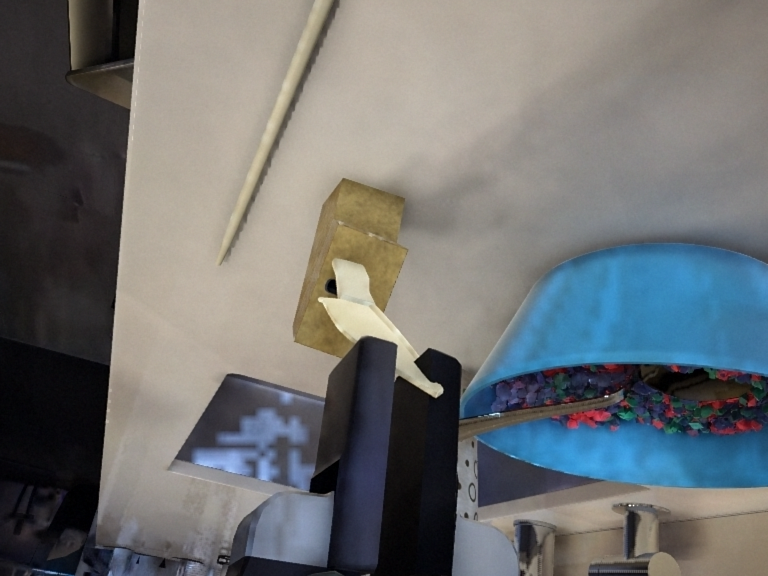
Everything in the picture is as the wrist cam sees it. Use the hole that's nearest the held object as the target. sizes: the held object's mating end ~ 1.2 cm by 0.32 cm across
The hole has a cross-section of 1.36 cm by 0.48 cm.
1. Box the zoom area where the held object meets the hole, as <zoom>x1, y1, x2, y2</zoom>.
<zoom>260, 210, 380, 330</zoom>
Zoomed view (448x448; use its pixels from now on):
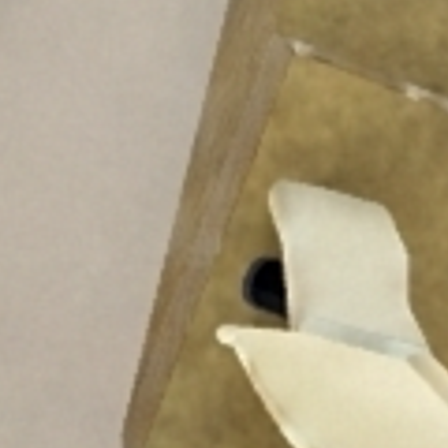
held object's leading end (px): x=327, y=204
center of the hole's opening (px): x=317, y=302
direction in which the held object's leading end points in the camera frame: [-0.12, -0.17, 0.98]

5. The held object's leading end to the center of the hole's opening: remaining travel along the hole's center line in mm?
Hard to tell when looking along the axis: roughly 0 to 12 mm. A side view would help.
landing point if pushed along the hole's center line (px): x=325, y=202
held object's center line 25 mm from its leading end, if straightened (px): x=351, y=237

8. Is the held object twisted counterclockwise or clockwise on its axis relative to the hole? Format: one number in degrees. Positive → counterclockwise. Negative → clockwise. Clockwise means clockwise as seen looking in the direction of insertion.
6

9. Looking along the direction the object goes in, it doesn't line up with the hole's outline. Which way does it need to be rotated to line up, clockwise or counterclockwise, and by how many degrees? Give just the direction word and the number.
clockwise 6

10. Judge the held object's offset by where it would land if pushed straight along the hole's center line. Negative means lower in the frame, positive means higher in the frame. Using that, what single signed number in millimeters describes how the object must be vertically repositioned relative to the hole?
-9.9 mm

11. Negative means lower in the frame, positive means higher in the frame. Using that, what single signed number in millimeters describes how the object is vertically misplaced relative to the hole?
+9.9 mm

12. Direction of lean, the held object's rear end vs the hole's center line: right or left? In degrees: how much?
1° left

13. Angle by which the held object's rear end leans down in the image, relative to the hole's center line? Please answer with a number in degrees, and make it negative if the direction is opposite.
1
